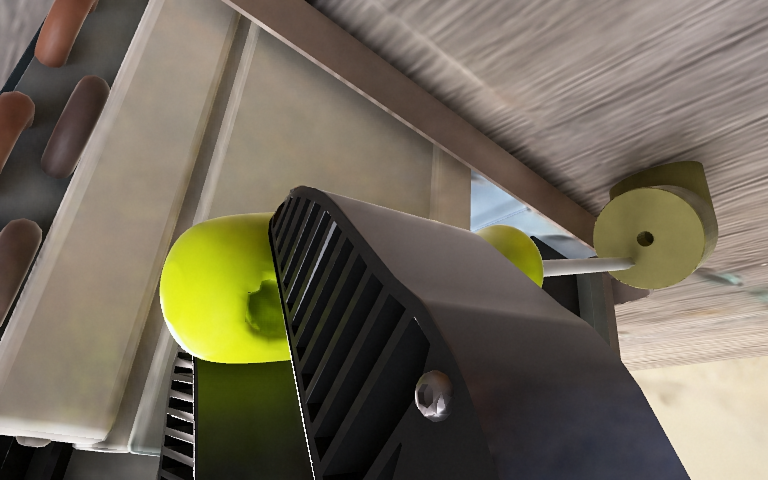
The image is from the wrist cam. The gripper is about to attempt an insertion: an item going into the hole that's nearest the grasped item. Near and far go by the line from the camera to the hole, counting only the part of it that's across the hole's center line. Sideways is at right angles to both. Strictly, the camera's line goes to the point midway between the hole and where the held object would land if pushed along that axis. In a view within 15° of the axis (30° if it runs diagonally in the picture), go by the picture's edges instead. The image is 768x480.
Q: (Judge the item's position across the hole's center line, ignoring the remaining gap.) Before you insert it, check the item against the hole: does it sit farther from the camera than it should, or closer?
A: Farther
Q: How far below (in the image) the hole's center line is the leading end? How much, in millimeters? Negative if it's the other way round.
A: 6.7
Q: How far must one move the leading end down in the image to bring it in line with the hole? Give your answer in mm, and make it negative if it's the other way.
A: -6.7
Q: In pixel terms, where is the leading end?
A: (633, 262)
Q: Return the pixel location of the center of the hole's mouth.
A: (645, 238)
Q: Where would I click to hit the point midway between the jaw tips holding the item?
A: (297, 257)
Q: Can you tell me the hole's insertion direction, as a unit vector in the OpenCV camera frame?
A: [0.66, -0.11, 0.75]
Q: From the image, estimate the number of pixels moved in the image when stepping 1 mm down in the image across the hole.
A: 2.6
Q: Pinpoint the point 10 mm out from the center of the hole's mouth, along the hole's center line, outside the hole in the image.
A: (638, 241)
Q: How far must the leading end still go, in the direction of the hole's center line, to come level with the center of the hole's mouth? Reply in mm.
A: 0.7 mm
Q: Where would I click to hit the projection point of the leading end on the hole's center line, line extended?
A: (644, 239)
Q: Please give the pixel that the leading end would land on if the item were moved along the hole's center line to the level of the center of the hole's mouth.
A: (634, 262)
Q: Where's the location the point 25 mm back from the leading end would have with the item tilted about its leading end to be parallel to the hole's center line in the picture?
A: (614, 272)
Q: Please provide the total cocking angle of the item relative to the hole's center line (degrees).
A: 8
